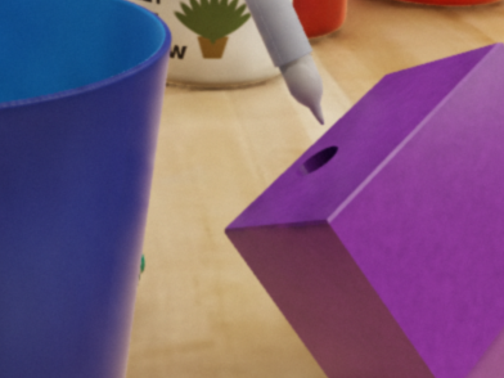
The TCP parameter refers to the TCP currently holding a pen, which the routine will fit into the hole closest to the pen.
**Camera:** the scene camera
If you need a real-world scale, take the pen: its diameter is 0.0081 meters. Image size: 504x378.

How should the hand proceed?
Tilt the pen's rear end 10° to the left and 6° toward the viewer, pivoting on its leading end. Shift the pen 5.0 mm to the left and 4.9 mm away from the viewer. Then push it straight in.
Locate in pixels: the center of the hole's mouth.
(317, 161)
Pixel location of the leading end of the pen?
(322, 124)
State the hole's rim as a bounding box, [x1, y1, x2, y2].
[296, 146, 338, 176]
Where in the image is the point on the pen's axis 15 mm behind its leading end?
(291, 54)
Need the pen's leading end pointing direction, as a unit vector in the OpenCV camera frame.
[0.41, 0.91, 0.06]
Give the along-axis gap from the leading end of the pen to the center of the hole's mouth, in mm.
6.9 mm
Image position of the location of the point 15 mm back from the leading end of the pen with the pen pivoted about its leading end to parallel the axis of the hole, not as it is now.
(280, 61)
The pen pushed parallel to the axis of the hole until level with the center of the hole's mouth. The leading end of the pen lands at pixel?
(341, 152)
